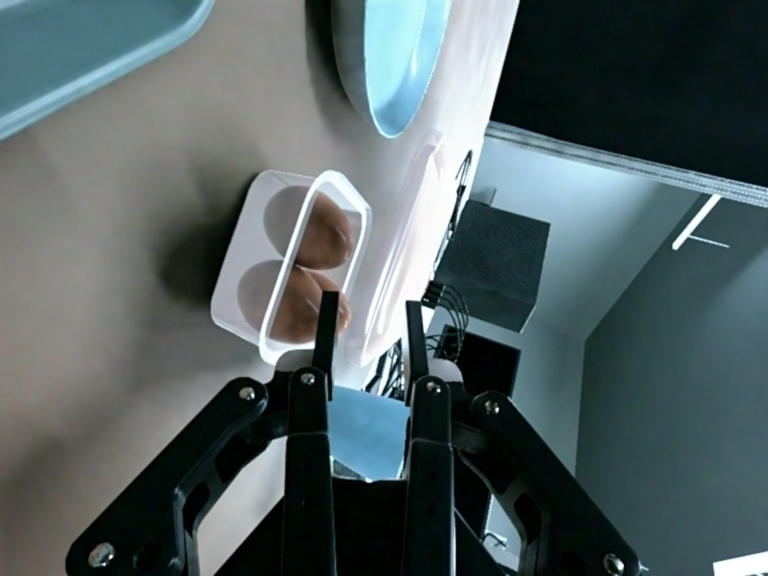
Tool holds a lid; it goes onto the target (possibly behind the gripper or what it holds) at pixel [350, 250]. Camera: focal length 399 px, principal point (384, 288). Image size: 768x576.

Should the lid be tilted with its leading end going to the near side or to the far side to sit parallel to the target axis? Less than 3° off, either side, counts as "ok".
ok
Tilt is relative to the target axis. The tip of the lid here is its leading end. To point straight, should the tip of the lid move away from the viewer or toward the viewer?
away
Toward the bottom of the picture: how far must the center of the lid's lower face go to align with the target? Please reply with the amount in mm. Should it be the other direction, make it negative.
+6.2
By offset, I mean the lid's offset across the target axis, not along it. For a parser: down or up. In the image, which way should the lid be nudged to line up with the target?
down
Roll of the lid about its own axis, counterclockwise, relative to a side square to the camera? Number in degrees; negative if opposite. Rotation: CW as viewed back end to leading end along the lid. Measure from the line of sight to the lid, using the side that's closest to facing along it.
-0.1
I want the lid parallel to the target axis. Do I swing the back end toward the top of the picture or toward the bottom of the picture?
Up
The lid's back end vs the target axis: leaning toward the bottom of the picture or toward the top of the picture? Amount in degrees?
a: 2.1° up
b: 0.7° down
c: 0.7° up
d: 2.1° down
d
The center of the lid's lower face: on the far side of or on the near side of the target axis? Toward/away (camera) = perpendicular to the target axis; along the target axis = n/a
Near side
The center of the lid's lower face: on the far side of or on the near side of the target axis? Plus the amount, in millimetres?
Near side, 11.2 mm
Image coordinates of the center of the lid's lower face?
(402, 254)
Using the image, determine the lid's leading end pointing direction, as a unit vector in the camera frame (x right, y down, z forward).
[-0.92, -0.35, 0.17]
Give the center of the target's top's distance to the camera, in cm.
21.3 cm
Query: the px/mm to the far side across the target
0.6
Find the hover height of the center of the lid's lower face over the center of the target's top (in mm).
29.4 mm
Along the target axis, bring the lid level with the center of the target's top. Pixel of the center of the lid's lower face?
(347, 236)
